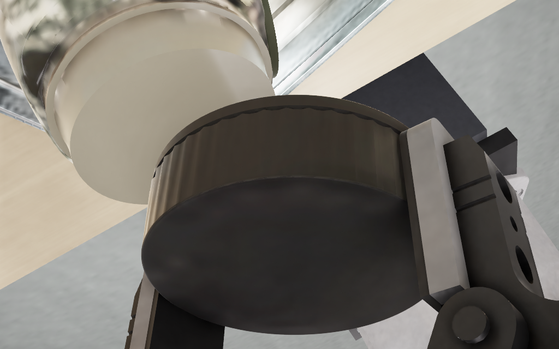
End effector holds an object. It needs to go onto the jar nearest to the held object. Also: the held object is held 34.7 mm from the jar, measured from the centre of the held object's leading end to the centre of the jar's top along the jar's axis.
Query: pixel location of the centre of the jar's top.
[179, 134]

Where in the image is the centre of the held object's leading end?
[294, 195]

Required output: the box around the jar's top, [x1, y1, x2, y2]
[70, 48, 276, 204]

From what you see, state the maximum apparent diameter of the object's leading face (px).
284

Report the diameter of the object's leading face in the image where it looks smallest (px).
172

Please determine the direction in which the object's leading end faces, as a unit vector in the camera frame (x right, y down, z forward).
[0.01, -0.78, 0.62]

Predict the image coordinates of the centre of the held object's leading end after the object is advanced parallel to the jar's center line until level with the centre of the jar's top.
[242, 94]

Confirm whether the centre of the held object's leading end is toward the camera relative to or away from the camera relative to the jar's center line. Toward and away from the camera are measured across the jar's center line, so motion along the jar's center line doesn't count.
toward

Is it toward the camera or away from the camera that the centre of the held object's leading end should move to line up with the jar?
away

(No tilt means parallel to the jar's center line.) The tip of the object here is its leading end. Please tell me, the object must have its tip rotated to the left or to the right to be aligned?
To the left.
